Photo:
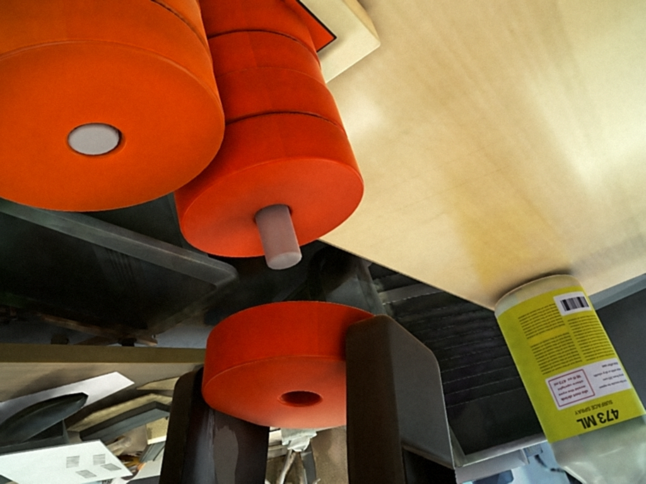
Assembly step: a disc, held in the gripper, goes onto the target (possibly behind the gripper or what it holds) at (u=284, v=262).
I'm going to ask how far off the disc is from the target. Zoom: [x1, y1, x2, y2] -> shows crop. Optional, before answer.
[130, 174, 440, 484]
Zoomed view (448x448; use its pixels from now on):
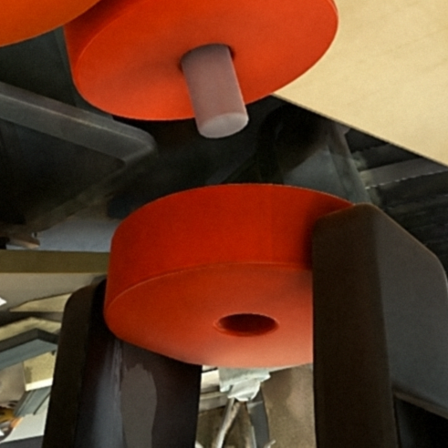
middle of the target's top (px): (223, 127)
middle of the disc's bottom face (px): (251, 249)
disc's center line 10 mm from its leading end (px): (250, 322)
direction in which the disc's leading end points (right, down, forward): [-0.01, -0.82, 0.58]
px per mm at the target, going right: 7.6
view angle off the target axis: 67°
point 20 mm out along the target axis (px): (263, 272)
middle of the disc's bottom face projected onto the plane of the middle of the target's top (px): (225, 152)
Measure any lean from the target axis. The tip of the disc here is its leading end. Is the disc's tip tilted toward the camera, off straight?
No.
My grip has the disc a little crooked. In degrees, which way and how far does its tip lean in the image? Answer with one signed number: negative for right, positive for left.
-14°
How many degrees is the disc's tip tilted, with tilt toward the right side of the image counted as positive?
14°
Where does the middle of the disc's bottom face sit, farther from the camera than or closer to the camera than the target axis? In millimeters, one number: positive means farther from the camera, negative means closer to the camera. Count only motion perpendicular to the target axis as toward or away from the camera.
9
